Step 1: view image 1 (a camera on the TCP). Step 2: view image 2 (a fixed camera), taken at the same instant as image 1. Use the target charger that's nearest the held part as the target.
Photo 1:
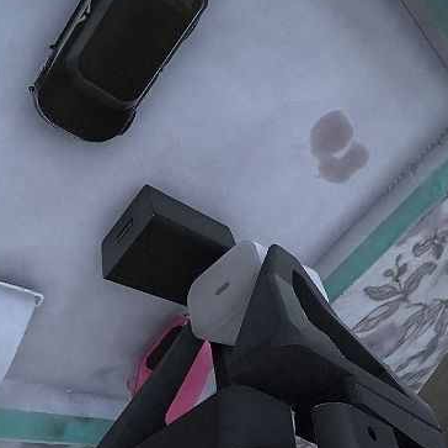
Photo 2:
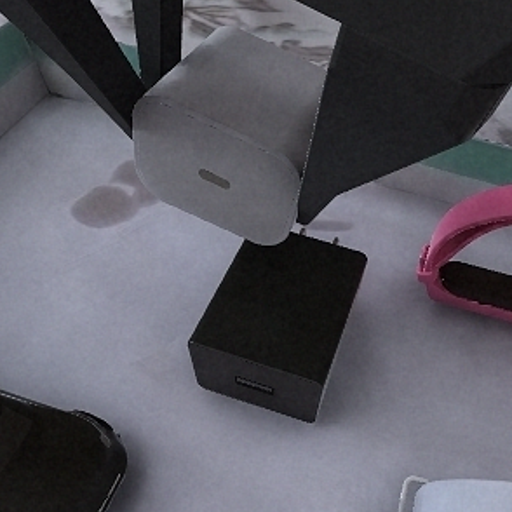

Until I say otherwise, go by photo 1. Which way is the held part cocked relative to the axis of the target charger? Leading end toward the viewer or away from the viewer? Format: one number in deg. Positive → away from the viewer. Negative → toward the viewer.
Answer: -10
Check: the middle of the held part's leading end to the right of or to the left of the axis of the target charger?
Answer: Right
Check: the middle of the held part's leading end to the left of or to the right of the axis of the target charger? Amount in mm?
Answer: Right, 31 mm
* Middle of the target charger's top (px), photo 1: [176, 268]
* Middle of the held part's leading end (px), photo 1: [250, 274]
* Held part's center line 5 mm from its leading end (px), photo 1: [253, 283]
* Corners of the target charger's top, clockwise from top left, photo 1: [153, 215], [242, 258], [194, 311], [102, 279]
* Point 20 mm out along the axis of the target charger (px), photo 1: [184, 298]
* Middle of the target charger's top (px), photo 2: [284, 293]
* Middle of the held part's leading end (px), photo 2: [238, 180]
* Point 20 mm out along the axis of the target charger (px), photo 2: [286, 243]
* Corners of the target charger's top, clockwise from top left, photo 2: [255, 219], [368, 253], [319, 384], [186, 339]
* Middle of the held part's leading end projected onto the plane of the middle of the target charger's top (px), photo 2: [241, 225]
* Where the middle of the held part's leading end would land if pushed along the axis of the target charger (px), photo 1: [239, 251]
